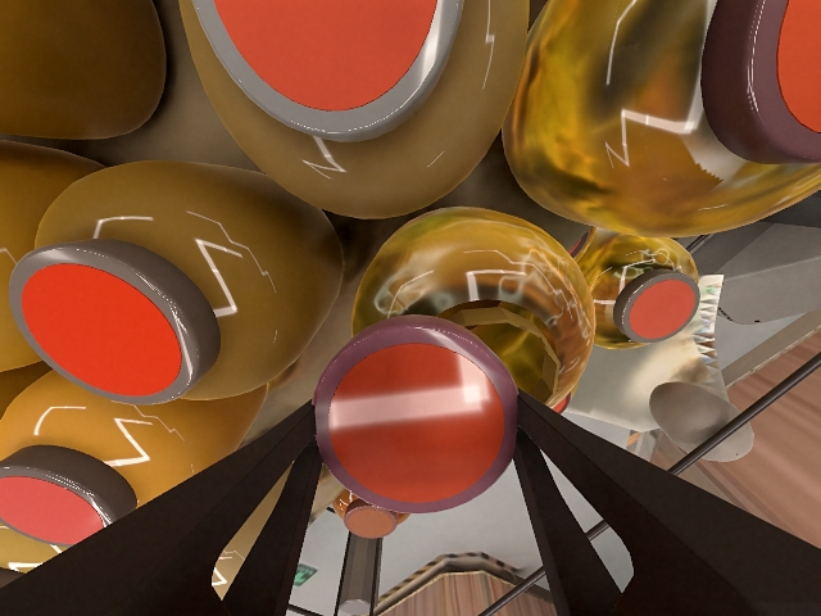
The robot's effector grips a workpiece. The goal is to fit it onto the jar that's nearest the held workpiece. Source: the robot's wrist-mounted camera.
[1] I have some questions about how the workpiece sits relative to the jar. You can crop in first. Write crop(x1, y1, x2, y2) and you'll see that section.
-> crop(120, 116, 620, 616)
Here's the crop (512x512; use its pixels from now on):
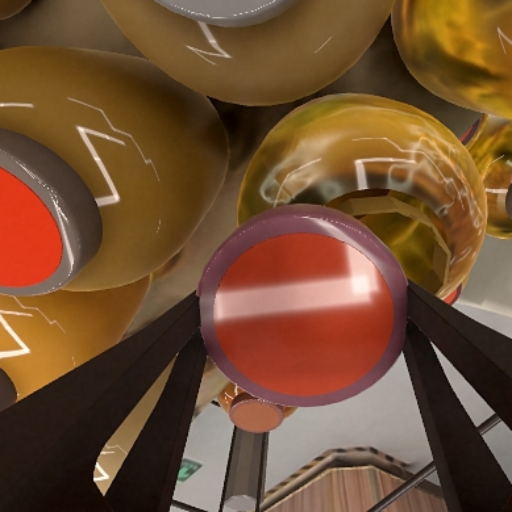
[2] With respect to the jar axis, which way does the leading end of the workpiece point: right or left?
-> left
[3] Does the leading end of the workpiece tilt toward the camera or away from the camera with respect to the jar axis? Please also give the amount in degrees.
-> away, 13 degrees
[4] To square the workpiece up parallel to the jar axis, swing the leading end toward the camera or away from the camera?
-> toward
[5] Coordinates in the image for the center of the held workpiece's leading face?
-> (302, 295)
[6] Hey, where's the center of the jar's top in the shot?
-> (374, 275)
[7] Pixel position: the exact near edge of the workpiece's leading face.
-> (282, 204)
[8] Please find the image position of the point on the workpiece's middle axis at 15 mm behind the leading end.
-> (303, 319)
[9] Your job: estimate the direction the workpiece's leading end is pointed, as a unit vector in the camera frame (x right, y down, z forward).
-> [0.01, -0.18, 0.98]
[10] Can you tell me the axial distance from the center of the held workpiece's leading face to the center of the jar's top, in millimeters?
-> 11.6 mm
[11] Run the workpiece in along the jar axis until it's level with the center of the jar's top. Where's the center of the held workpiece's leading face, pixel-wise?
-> (302, 275)
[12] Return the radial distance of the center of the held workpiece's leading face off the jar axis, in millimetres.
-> 30.0 mm
